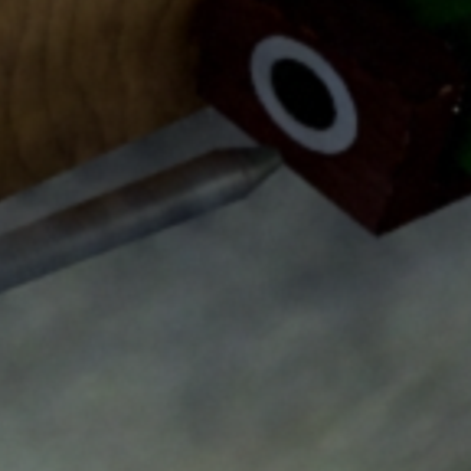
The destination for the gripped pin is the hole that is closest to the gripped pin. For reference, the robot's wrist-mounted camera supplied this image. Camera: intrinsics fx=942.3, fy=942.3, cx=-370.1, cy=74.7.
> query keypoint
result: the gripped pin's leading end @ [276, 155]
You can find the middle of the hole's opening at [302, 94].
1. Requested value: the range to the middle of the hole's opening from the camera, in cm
19.1 cm
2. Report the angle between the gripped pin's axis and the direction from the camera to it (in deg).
67 degrees
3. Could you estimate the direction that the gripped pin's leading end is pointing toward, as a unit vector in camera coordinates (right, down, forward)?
[0.91, -0.40, -0.12]
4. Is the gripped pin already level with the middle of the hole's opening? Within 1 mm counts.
no
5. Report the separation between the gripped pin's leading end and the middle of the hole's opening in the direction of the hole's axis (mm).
8 mm
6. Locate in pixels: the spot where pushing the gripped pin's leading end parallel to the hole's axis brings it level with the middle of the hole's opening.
[319, 136]
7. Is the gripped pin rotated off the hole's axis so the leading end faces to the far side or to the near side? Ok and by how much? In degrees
near side, 6 degrees
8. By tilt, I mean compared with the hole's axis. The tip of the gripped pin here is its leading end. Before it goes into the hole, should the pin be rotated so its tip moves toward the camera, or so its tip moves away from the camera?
It should be rotated so its tip moves away from the camera.
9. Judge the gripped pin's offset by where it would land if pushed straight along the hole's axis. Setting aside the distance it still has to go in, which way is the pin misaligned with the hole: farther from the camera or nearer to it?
Farther
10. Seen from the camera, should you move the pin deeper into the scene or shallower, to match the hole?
Shallower
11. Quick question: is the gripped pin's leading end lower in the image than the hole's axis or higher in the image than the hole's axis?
lower
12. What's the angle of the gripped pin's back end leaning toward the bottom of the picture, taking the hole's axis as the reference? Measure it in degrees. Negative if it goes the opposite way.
-3
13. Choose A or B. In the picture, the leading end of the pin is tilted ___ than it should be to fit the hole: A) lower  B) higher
A
